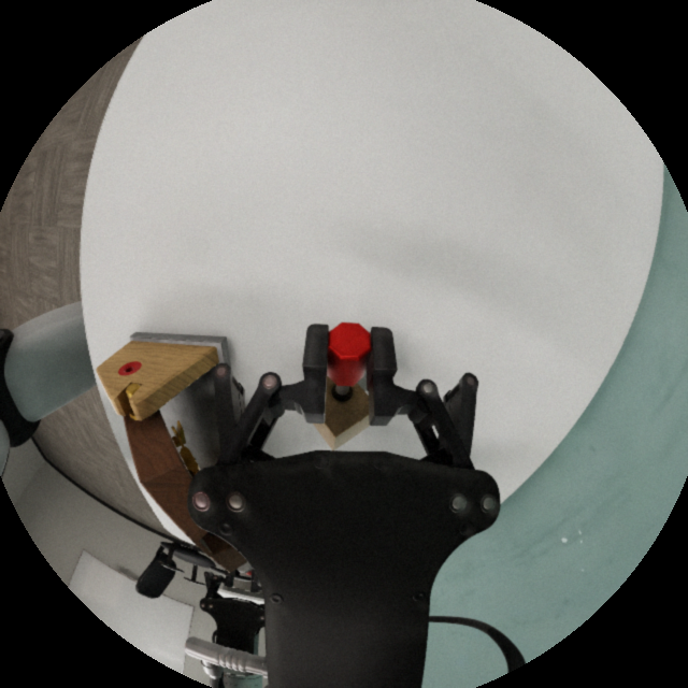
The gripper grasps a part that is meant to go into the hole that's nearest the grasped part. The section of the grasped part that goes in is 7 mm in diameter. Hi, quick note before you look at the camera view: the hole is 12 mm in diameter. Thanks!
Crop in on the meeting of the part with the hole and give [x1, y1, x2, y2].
[280, 330, 390, 440]
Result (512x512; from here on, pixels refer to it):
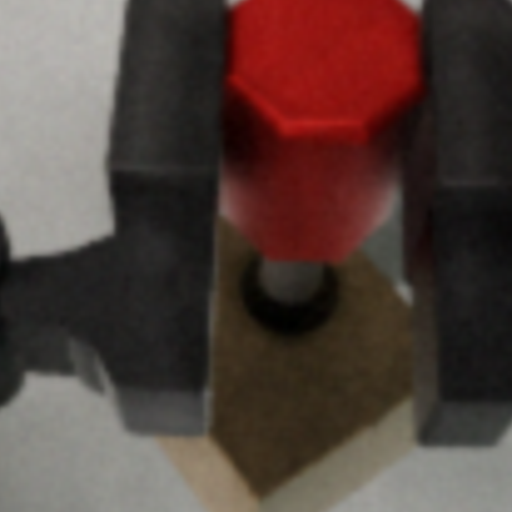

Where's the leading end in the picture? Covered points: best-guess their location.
(290, 279)

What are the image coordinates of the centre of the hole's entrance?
(289, 289)

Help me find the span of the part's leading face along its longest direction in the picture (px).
58

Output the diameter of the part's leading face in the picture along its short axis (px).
54

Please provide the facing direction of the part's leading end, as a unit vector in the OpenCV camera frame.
[-0.06, 0.49, 0.87]

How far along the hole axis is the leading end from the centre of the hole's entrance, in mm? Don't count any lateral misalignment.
2.2 mm

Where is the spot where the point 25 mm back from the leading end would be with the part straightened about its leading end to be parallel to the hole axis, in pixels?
(308, 160)

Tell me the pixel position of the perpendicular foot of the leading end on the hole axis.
(291, 280)

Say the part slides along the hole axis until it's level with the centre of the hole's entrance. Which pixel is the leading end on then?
(288, 288)

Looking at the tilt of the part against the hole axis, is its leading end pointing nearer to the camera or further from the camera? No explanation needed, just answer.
further

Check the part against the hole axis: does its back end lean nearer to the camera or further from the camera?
nearer
